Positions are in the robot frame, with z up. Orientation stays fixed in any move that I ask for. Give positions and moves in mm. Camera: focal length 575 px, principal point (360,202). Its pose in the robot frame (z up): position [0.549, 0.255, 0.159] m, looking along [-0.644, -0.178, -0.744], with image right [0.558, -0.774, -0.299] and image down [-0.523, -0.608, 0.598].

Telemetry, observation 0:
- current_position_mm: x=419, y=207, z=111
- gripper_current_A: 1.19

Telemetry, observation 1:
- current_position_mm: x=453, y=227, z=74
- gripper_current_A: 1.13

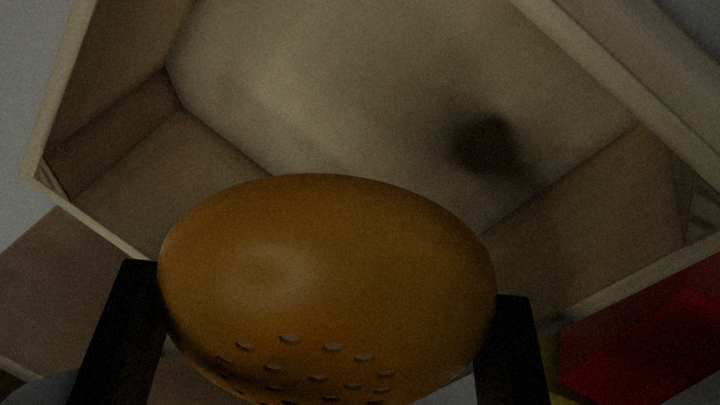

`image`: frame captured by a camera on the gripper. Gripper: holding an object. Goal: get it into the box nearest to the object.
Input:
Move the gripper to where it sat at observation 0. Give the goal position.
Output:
x=419, y=207, z=111

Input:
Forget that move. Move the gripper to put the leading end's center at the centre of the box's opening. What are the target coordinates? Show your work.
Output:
Now at x=453, y=227, z=74
Move by x=5, y=15, z=-17
x: 453 + 5 = 458
y: 227 + 15 = 242
z: 74 - 17 = 57
Answer: x=458, y=242, z=57

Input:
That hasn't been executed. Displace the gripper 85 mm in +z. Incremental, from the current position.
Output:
x=0, y=0, z=85
